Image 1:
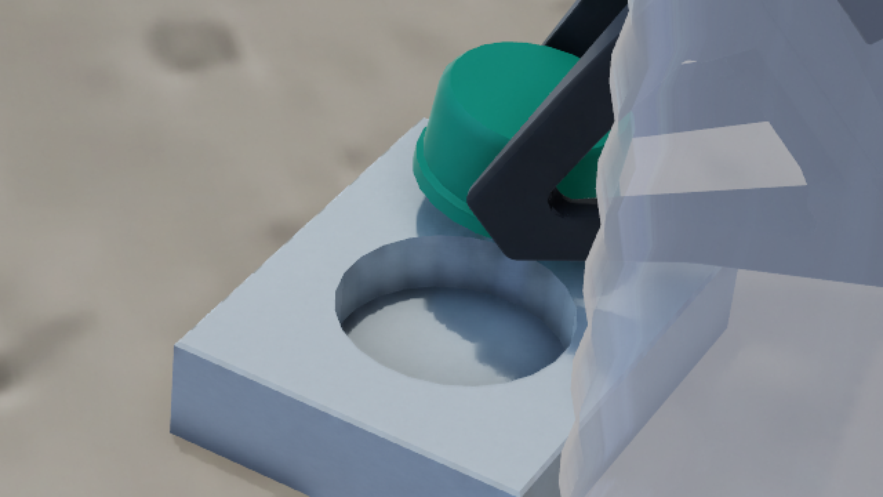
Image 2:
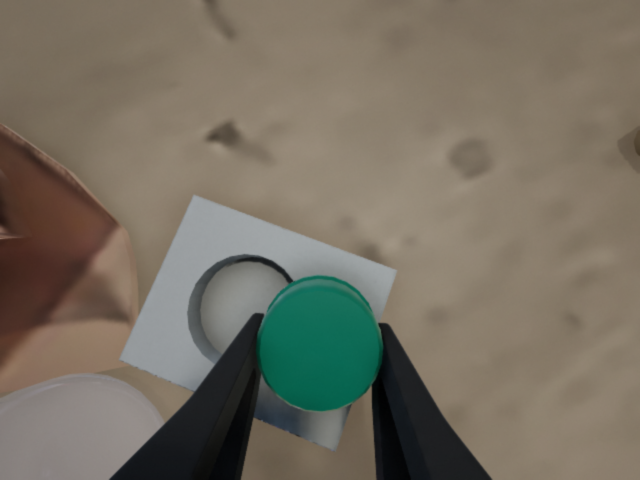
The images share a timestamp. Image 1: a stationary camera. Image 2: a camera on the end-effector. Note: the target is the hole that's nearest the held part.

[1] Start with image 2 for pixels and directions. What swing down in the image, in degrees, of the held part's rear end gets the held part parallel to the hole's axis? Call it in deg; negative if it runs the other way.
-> -7
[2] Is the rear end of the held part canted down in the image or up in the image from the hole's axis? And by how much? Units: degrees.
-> down, 7 degrees
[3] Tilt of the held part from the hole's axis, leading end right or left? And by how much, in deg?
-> left, 1 degree
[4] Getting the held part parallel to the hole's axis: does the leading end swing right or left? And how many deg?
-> right, 1 degree
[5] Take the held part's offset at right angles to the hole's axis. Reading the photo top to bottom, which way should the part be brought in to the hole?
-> Toward the top
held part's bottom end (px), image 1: [514, 182]
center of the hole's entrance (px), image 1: [456, 308]
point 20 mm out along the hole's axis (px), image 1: [466, 214]
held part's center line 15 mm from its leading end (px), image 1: [534, 113]
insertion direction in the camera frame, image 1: [-0.09, 0.80, 0.60]
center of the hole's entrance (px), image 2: [244, 311]
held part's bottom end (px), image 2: [319, 330]
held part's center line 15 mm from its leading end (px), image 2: [319, 345]
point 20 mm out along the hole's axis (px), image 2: [225, 317]
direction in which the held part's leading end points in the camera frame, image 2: [0.00, 0.02, 1.00]
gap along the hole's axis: 8 mm
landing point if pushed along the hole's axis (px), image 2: [320, 326]
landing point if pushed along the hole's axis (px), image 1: [509, 220]
